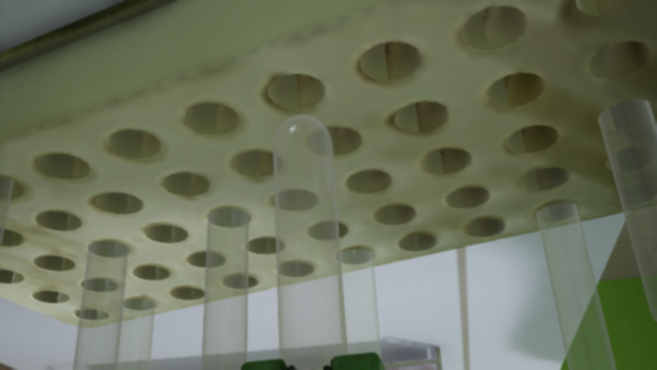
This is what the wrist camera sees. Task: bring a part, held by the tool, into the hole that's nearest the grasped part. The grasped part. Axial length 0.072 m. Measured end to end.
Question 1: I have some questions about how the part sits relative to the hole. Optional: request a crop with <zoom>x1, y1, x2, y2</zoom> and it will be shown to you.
<zoom>130, 0, 490, 360</zoom>
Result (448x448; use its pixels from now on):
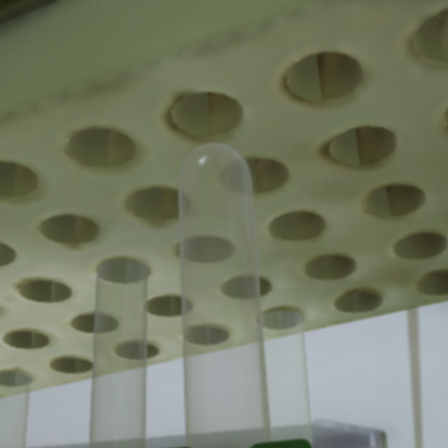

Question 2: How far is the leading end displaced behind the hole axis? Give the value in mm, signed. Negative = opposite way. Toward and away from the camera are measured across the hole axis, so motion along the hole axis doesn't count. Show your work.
Leading end at [213, 148], hole at [207, 114]
Gap along the axis ≈ 10.2 mm
Pushed straight in, it lands at [211, 96]
Its miss has a component of 18.0 px toward the viewer
Scale that way ≈ 3.68 px/mm
Offset = 18.0 / 3.68 = 4.9 mm
=> -4.9

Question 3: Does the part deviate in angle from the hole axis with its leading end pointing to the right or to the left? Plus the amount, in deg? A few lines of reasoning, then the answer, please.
Leading end at [213, 148]
30 mm back along its center line: [222, 325]
If it were straight, that would be at [218, 324]
The difference has a component of 4.3 px to the right
At about 7.06 px/mm, that's 4.3 / 7.06 = 0.6 mm
Its rear end leans asin(0.6 / 30) = 1° that way, so its leading end points to the left
=> left, 1°

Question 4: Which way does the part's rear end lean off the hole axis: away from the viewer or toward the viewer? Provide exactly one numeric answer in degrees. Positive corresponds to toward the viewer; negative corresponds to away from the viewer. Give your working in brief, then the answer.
If it were straight, the part would be seen about 56° from end-on
It's seen about 57° from end-on
Its rear end leans 57 - 56 = 1° away from the viewer, so its leading end points toward the viewer
=> -1
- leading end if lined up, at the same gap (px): [208, 165]
